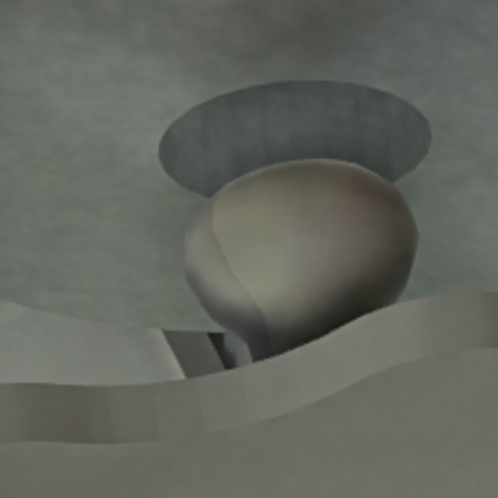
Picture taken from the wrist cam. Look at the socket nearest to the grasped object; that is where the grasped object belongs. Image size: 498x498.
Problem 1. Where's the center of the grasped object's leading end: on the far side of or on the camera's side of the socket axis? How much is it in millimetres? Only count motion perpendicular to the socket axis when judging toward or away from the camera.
camera's side, 2 mm

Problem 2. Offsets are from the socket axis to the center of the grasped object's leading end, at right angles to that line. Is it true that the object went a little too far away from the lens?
No

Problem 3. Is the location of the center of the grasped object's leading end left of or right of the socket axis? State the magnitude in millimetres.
0 mm

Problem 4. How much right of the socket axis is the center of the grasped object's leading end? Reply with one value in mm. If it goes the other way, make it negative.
0

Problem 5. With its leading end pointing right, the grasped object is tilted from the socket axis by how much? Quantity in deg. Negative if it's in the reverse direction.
-5

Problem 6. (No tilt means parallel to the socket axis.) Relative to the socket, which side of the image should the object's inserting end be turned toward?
Right
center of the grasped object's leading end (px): (291, 189)
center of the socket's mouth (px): (295, 146)
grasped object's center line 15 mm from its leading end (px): (335, 450)
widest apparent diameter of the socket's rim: 275 px
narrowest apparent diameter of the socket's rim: 127 px
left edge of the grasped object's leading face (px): (192, 204)
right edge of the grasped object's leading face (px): (389, 174)
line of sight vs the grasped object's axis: 62 degrees
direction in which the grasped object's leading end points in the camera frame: [-0.18, -0.80, 0.57]
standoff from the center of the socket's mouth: 4 mm
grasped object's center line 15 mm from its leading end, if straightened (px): (307, 456)
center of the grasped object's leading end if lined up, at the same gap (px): (299, 205)
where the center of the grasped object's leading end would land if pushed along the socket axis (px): (287, 130)
